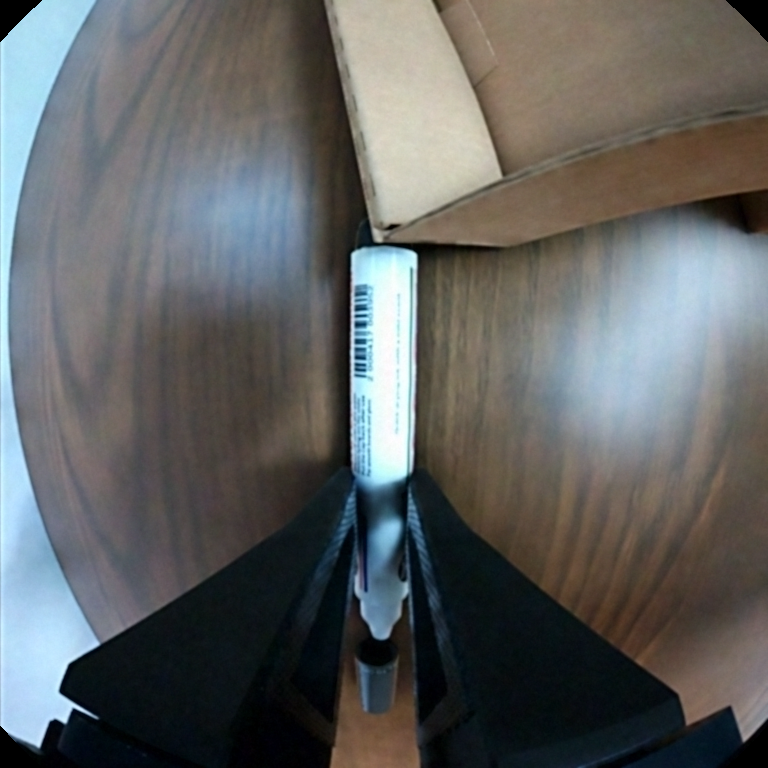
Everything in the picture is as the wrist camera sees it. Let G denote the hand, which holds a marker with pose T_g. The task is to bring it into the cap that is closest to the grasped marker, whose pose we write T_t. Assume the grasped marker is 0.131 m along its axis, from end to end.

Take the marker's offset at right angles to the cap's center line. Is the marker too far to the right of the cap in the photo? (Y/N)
Y
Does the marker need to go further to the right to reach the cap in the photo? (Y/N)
N
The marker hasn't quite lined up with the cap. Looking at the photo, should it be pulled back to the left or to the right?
It should be pulled back to the left.
